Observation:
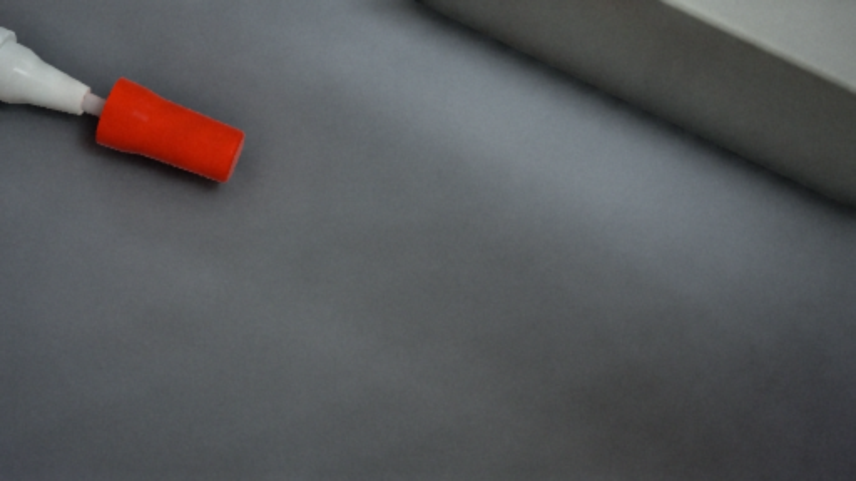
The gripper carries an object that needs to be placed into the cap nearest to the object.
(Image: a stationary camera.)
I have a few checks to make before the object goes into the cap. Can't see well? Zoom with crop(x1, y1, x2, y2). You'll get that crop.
crop(0, 20, 180, 200)
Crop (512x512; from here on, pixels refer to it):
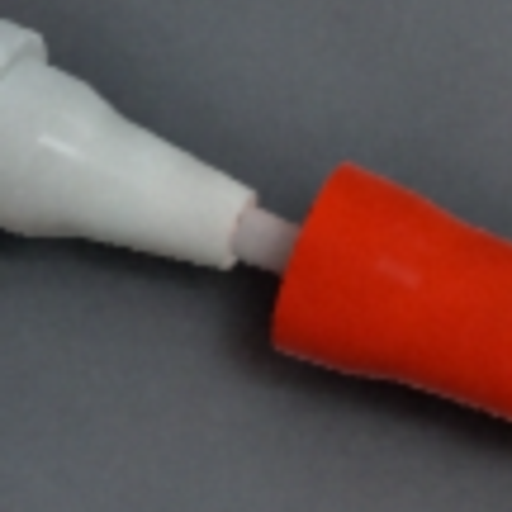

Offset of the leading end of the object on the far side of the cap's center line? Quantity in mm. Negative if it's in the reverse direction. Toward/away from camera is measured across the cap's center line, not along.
1.9
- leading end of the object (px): (307, 256)
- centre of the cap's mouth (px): (311, 256)
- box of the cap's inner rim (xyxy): [276, 173, 346, 338]
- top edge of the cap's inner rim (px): (343, 173)
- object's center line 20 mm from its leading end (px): (44, 155)
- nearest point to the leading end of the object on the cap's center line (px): (303, 253)
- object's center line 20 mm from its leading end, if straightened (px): (44, 156)
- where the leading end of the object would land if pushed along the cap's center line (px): (315, 260)
